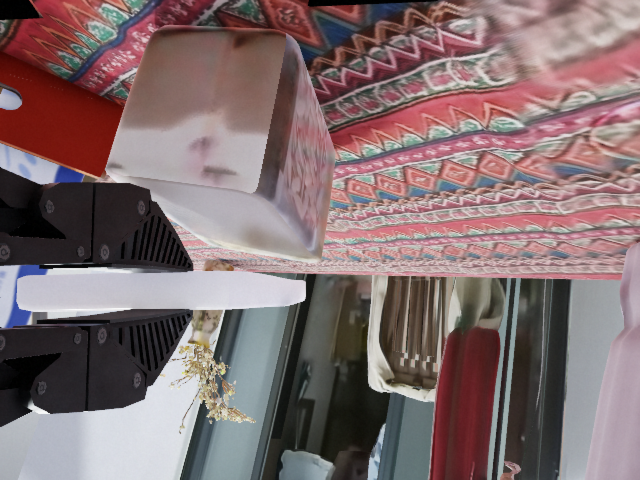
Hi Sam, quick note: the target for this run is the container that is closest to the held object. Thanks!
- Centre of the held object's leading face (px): [185, 276]
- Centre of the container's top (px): [230, 225]
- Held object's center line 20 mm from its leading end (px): [184, 307]
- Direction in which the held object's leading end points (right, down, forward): [-0.02, -0.99, 0.11]
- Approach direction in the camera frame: [0.21, -0.94, 0.26]
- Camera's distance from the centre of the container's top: 31.7 cm
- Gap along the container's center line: 41.7 mm
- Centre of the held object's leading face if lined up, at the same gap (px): [214, 284]
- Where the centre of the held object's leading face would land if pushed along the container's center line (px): [202, 215]

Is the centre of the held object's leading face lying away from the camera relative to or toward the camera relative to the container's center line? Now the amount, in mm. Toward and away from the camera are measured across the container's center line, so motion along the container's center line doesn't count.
Hard to tell from this view: somewhere between 17.0 mm toward and 5.0 mm toward. I'd look again from closer, or from another side.

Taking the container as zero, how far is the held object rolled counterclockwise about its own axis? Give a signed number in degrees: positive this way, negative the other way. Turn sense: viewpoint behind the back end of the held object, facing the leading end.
-4

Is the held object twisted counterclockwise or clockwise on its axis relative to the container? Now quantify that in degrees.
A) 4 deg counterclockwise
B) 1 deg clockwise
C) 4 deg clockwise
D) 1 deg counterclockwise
C

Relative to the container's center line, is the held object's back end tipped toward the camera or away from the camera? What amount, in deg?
Away, 5 deg

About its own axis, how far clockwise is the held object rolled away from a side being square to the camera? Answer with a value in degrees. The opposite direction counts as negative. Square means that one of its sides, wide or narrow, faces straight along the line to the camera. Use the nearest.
-25
